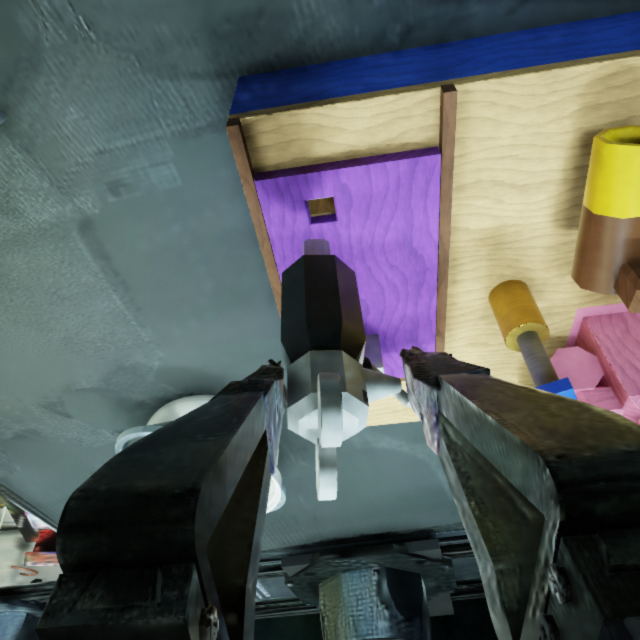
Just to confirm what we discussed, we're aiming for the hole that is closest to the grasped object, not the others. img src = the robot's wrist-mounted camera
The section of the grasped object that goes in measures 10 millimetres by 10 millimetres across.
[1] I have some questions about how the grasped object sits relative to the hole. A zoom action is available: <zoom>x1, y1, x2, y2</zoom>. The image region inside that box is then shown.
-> <zoom>200, 160, 370, 330</zoom>
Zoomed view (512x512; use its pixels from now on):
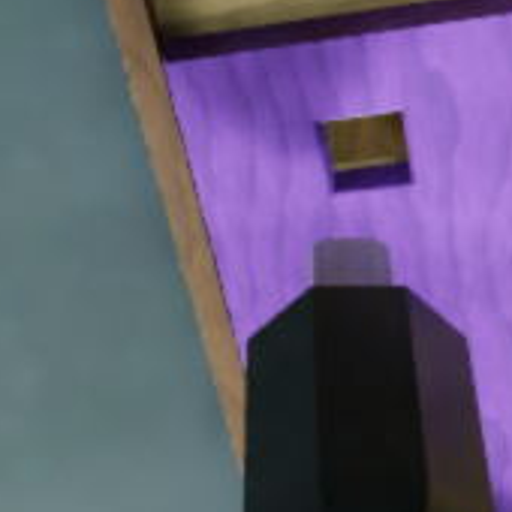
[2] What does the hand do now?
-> Tilt the grasped object's tail end 2° to the far side, pivoting on its leading end. Twist it 10° counterclockwise, as seen from its tail end. Shift the grasped object 0.0031 m right and 0.0050 m to the near side. Then push it straight in.
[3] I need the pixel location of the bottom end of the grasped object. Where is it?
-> [347, 260]
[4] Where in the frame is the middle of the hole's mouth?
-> [366, 154]
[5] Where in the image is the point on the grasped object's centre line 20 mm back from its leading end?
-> [354, 352]
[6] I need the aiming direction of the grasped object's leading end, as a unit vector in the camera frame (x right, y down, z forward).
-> [-0.05, -0.68, 0.74]
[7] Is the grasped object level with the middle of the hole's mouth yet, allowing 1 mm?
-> no
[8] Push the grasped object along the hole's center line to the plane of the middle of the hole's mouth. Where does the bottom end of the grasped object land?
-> [345, 186]
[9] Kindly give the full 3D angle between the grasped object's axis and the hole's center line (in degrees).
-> 3°
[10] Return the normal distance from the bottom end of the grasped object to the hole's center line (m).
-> 0.0059 m
